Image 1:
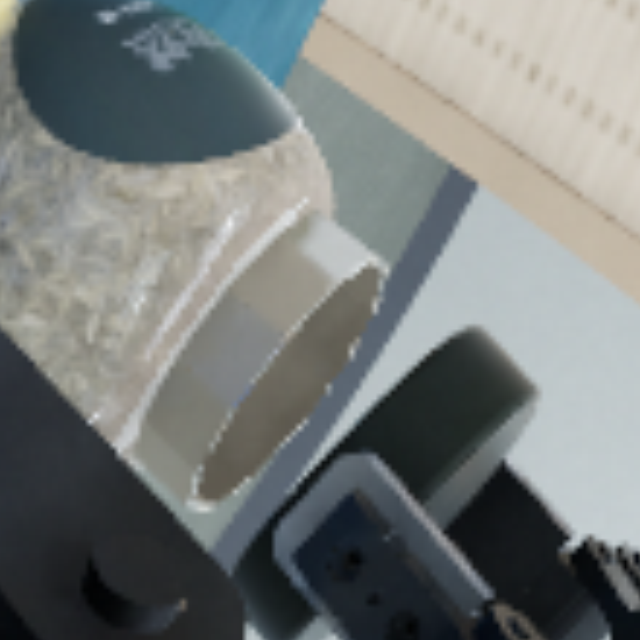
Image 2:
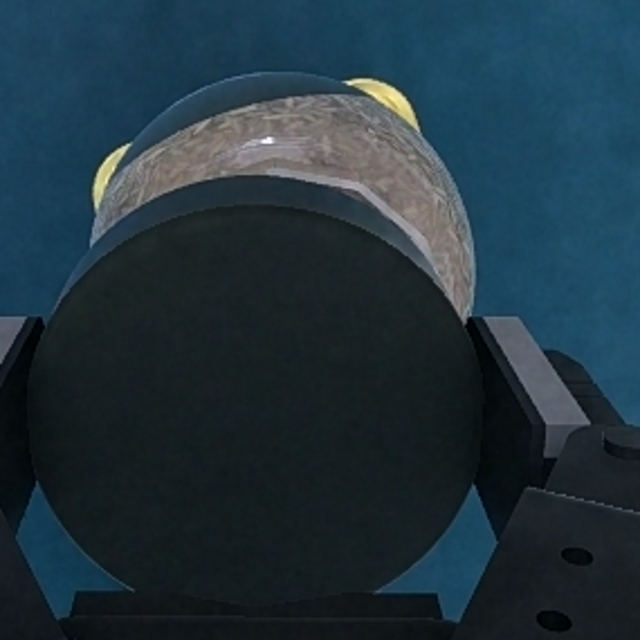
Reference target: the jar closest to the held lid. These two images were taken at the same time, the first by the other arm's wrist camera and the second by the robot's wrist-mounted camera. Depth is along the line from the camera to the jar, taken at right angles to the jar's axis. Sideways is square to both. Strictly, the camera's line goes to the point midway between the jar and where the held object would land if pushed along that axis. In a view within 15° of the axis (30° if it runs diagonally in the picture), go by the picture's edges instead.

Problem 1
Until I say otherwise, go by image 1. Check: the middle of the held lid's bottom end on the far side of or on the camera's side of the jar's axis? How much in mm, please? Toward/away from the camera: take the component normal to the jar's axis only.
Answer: camera's side, 5.6 mm
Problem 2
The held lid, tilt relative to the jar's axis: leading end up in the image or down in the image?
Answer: up
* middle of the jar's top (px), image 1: (292, 387)
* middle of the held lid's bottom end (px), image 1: (354, 459)
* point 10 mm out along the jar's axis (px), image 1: (328, 418)
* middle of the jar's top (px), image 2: (287, 329)
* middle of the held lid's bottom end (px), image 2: (253, 371)
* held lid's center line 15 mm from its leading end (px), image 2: (254, 416)
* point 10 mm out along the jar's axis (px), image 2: (289, 345)
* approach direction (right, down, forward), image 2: [0.03, -0.18, 0.98]
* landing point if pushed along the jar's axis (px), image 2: (253, 334)
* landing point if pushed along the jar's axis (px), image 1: (280, 393)
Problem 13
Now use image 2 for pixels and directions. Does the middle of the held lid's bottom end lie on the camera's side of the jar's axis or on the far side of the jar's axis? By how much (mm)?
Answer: far side, 0.4 mm
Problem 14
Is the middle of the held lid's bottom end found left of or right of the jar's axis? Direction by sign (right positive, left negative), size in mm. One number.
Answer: -6.0
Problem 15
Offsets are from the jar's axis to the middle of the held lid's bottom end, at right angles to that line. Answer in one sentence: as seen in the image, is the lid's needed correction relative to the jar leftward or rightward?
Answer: Its needed correction is rightward.
